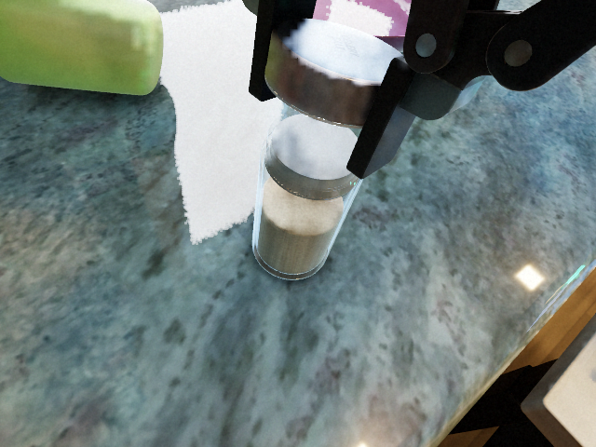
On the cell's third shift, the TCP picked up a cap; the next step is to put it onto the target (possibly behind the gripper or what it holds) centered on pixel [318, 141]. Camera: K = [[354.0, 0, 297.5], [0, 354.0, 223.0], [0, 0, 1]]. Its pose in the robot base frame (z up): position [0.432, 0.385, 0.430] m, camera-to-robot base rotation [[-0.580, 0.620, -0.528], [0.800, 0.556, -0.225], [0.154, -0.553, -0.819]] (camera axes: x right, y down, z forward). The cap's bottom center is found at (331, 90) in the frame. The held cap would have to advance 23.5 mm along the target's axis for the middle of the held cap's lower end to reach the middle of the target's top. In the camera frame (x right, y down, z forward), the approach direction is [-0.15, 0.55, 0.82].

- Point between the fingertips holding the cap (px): (316, 133)
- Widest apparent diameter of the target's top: 101 px
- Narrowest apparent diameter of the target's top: 69 px
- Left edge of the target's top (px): (268, 128)
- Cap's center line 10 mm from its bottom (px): (340, 61)
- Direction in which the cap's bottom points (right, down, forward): [-0.23, 0.67, 0.71]
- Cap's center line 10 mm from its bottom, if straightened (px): (338, 63)
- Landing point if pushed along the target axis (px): (317, 142)
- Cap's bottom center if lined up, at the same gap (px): (332, 90)
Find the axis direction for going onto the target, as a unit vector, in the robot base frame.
[0.00, 0.00, -1.00]
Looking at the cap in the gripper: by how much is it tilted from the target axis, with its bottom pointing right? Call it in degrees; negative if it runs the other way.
-3
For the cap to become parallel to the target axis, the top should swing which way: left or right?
Left
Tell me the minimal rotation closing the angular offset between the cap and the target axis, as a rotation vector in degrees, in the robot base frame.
[-2, 10, 0]
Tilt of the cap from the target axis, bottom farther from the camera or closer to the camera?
Closer
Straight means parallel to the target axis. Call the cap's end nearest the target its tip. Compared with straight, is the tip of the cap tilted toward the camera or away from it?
The tip is tilted 10° toward the camera.
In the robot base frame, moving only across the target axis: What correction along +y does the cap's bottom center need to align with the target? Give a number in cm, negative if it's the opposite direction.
0.0
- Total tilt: 10°
